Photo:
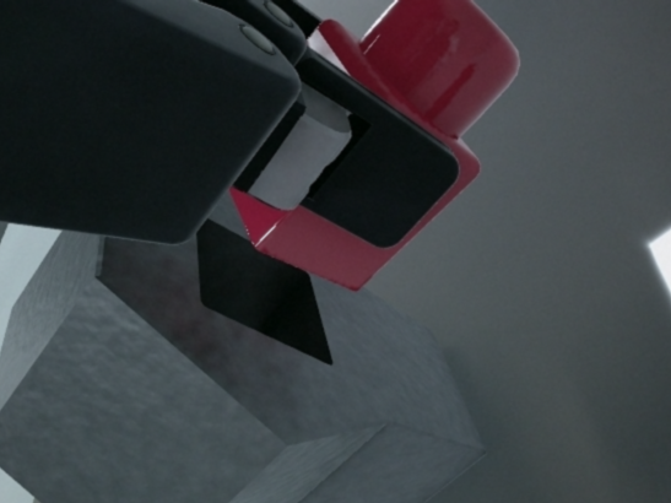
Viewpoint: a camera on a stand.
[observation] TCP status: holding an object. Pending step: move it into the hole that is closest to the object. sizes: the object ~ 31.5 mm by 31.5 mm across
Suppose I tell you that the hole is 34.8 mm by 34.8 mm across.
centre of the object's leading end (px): [285, 223]
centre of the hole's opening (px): [262, 286]
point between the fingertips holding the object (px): [395, 157]
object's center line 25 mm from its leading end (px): [363, 139]
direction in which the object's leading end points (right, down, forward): [-0.64, 0.65, 0.41]
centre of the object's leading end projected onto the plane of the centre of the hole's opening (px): [245, 271]
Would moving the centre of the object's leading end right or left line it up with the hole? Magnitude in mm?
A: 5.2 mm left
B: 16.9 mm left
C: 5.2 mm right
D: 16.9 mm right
C
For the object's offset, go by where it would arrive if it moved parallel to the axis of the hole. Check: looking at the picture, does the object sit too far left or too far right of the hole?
Too far left
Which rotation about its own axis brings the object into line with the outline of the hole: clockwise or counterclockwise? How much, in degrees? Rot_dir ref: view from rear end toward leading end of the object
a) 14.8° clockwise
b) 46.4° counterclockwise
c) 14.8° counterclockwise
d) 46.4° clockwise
a
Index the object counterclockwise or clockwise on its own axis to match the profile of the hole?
clockwise
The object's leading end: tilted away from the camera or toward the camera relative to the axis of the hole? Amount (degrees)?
1.3° toward
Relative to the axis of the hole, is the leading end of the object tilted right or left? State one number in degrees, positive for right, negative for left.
-2.6
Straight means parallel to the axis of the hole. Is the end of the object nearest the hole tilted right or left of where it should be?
left
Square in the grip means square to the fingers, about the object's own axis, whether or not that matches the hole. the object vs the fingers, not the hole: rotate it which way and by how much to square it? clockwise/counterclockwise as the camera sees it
clockwise, 11.3°
